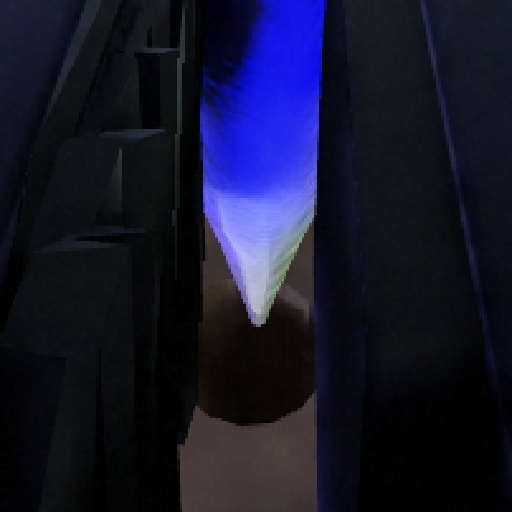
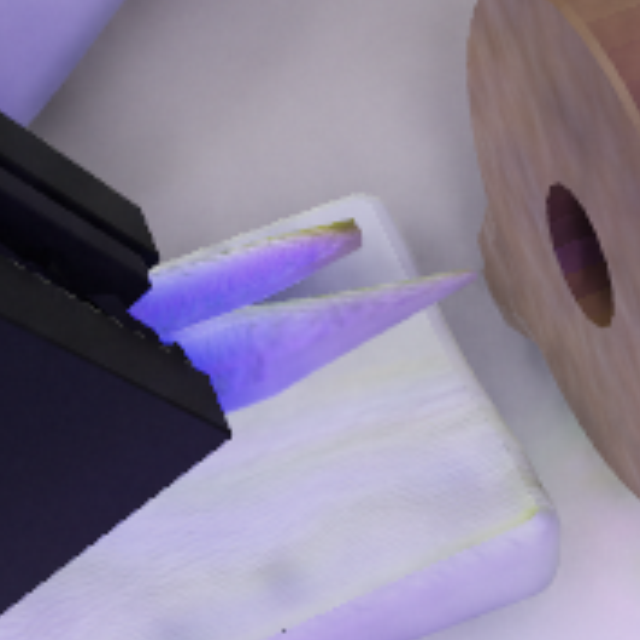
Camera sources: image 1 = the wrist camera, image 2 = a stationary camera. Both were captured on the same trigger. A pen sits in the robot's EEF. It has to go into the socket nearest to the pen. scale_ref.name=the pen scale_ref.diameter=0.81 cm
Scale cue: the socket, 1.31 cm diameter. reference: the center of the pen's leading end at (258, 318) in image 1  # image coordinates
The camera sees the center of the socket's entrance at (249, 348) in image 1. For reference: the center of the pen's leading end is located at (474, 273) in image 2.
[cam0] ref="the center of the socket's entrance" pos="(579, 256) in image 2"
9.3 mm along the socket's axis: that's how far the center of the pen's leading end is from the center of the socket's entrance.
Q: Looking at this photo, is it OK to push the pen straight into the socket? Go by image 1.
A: Yes. It's lined up and straight, so push it straight in.
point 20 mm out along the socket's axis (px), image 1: (244, 232)
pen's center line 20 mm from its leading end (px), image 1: (260, 188)
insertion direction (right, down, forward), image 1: [0.03, 0.61, 0.79]
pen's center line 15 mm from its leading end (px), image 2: (312, 333)
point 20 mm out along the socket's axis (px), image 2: (365, 337)
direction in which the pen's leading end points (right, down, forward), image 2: [0.94, -0.34, 0.02]
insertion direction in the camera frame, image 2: [0.93, -0.36, 0.03]
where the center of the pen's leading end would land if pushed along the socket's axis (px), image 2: (574, 235)
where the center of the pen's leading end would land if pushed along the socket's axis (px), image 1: (259, 368)
